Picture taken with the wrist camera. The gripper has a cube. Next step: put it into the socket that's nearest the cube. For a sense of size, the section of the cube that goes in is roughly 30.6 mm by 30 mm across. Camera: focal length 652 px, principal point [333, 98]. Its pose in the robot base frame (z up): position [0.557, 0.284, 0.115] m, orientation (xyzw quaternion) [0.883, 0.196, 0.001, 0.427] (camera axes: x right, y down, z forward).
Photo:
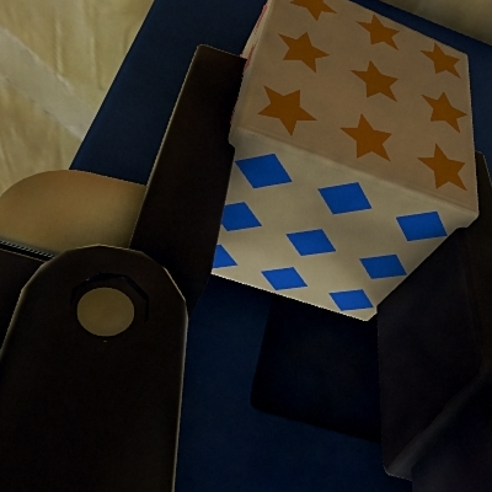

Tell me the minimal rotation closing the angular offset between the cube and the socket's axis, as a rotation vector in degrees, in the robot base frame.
[7, 0, 4]

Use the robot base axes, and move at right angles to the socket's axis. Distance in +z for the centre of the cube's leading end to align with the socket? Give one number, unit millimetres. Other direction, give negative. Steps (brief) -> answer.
Move right ≈ 17.3 mm, along [0.98, 0.00, -0.18]
Move down in the image ≈ 13.6 mm, along [0.18, 0.00, 0.98]
z: 17.3 × -0.18 + 13.6 × 0.98 = 10.2 mm
Final answer: 10.2

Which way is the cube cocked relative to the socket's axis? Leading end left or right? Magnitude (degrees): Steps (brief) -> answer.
Leading end at [284, 209]
30 mm back along its center line: [375, 86]
If it were straight, that would be at [357, 102]
The difference has a component of 20.0 px right
At about 7.73 px/mm, that's 20.0 / 7.73 = 2.6 mm
Its rear end leans asin(2.6 / 30) = 5° that way, so its leading end points left
Final answer: Left, 5 degrees

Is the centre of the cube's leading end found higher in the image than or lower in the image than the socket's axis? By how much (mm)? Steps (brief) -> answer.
Leading end at [284, 209], socket at [368, 328]
Gap along the axis ≈ 8.9 mm
Pushed straight in, it lands at [268, 233]
Its miss has a component of 81.2 px up in the image
Scale that way ≈ 5.96 px/mm
Offset = 81.2 / 5.96 = 13.6 mm
Final answer: Higher, 13.6 mm

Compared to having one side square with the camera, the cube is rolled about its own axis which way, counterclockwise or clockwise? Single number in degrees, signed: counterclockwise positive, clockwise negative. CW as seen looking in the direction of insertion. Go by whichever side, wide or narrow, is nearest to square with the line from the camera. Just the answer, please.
21

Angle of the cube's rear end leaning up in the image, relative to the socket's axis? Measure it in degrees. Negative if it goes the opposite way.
7

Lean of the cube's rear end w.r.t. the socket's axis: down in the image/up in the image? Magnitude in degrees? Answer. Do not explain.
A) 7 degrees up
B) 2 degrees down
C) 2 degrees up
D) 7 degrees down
A

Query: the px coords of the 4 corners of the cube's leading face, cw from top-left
[215, 107], [375, 169], [364, 327], [164, 262]

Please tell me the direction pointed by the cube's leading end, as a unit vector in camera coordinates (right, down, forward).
[-0.42, 0.63, 0.65]

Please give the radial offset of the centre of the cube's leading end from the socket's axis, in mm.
22.0 mm
